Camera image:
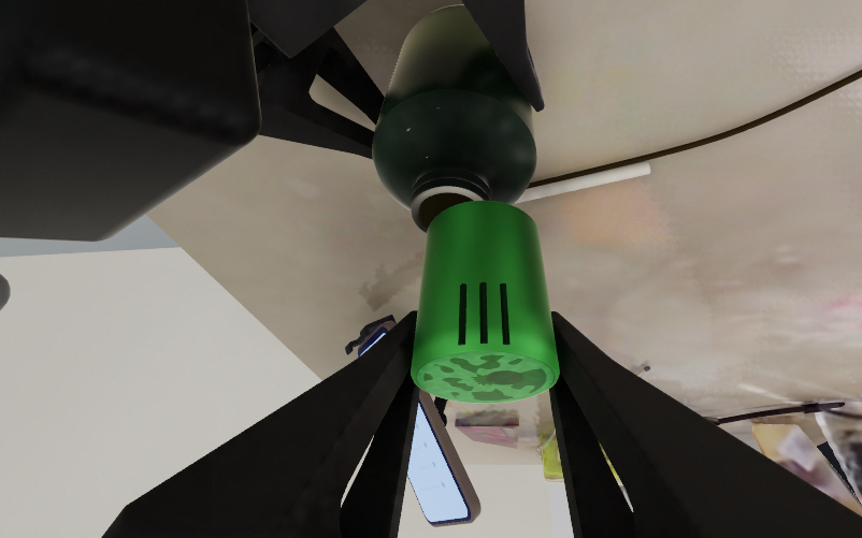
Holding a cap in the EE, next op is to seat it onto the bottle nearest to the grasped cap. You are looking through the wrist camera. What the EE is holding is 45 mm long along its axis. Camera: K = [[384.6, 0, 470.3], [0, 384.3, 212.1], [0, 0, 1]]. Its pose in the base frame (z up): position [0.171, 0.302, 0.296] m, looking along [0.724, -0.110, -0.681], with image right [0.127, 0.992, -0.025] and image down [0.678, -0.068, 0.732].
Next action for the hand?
Move the cap 11 mm left and 6 mm toward the camera. Then push it straight on.
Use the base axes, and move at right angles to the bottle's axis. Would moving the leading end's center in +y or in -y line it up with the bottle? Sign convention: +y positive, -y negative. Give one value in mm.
-10
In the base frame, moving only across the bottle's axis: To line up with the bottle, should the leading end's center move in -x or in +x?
-x
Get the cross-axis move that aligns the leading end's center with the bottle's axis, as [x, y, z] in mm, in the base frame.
[-7.9, -9.7, 0.0]
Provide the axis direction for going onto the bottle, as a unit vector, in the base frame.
[0.00, 0.00, -1.00]
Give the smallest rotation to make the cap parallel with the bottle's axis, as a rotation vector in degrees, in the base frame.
[1, 1, 0]
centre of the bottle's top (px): (450, 216)
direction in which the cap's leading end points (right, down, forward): [0.01, -0.72, 0.69]
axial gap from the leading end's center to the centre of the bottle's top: 3 mm
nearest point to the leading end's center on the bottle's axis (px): (449, 225)
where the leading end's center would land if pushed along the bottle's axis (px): (482, 230)
